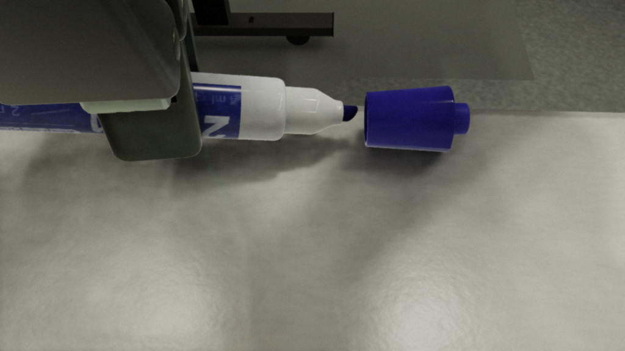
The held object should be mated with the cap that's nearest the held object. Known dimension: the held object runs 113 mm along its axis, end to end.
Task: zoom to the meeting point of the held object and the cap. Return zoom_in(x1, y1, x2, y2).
zoom_in(250, 40, 400, 190)
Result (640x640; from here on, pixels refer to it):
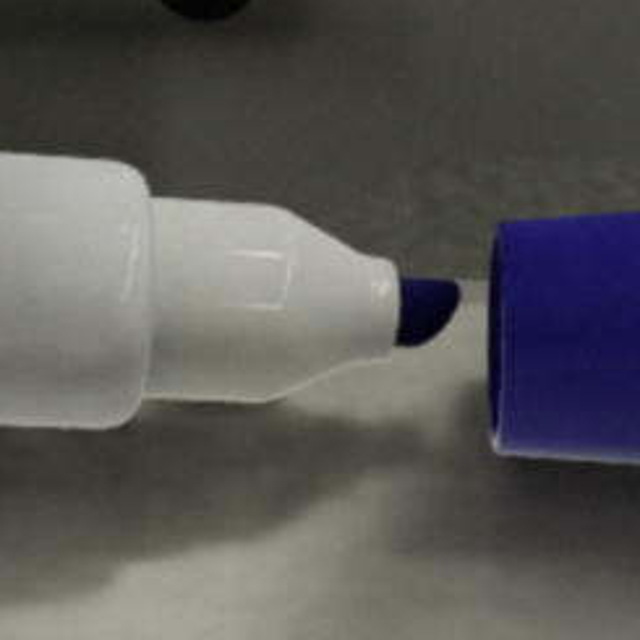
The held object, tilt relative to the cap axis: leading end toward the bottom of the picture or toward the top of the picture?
down
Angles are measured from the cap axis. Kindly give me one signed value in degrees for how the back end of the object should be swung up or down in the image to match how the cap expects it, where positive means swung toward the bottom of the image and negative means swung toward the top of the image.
+3°
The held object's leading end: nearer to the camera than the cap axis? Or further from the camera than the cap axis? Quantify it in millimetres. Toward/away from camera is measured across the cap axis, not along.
Hard to tell from this view: probably between 1 mm nearer and 10 mm further. A closer look or another angle would help.
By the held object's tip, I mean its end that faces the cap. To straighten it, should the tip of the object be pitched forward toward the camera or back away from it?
The tip should be pitched forward toward the camera.
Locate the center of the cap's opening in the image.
(495, 338)
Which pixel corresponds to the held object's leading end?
(456, 301)
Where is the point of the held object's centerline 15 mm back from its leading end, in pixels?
(238, 289)
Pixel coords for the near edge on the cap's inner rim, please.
(502, 339)
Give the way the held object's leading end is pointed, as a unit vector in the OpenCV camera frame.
[0.98, 0.02, 0.22]
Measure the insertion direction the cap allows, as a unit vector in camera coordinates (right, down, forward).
[1.00, 0.00, -0.04]
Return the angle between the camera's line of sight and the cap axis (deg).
86
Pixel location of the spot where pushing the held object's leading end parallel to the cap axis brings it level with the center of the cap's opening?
(493, 301)
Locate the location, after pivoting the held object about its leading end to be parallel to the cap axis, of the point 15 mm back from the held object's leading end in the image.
(233, 303)
